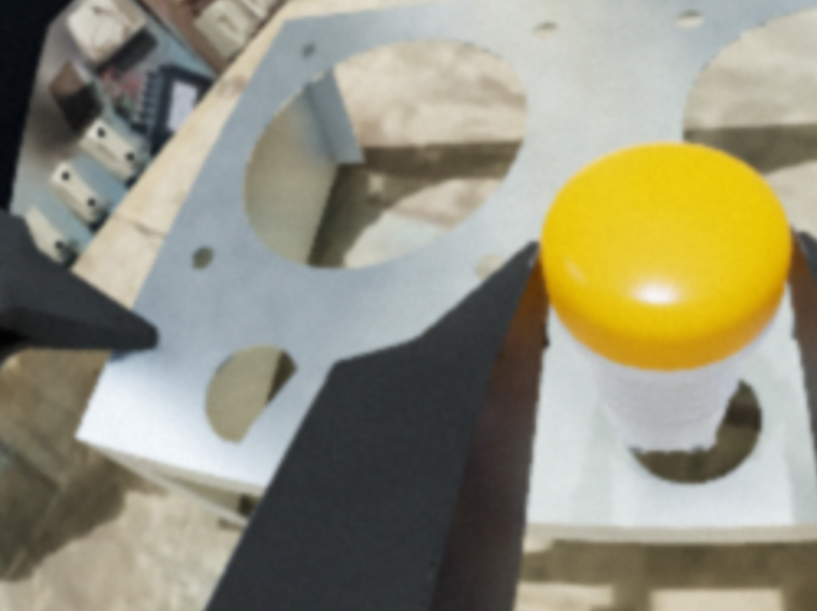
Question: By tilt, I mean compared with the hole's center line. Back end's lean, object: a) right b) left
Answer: a
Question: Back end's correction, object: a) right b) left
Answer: b
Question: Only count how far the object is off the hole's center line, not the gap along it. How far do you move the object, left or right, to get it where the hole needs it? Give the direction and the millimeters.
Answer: 4.0 mm right
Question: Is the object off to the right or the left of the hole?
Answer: It's off to the left.
